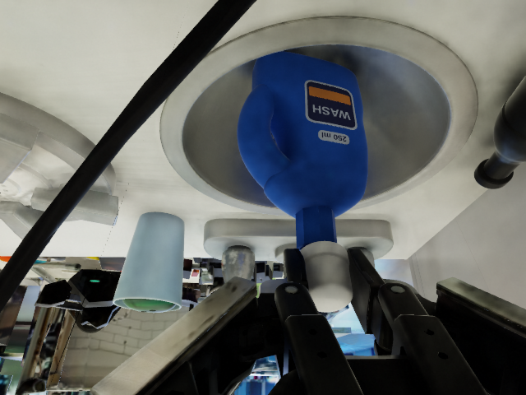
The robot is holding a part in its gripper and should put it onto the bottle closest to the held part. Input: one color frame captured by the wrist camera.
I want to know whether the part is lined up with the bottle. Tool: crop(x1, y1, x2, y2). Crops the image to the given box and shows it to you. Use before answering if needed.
crop(270, 230, 370, 330)
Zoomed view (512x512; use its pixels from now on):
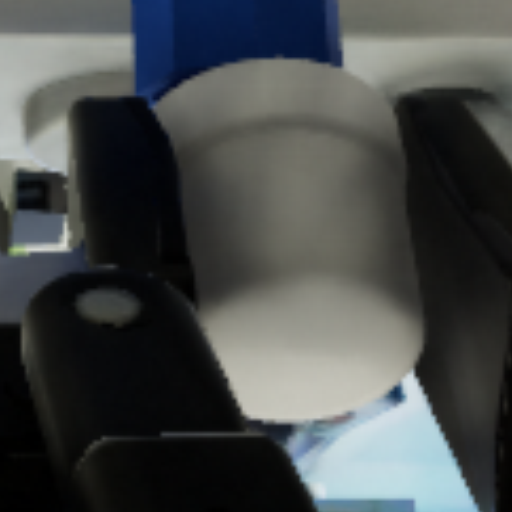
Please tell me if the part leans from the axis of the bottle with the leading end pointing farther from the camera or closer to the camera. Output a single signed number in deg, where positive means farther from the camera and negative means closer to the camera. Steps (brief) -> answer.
If it were straight, the part would be seen about 72° from end-on
It's seen about 48° from end-on
Its tail end leans 72 - 48 = 24° closer to the camera, so its leading end points farther from the camera
Answer: 24
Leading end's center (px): [265, 151]
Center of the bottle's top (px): [240, 98]
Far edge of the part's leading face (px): [274, 237]
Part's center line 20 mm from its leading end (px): [294, 324]
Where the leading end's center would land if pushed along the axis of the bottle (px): [261, 98]
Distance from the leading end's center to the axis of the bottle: 2.0 mm
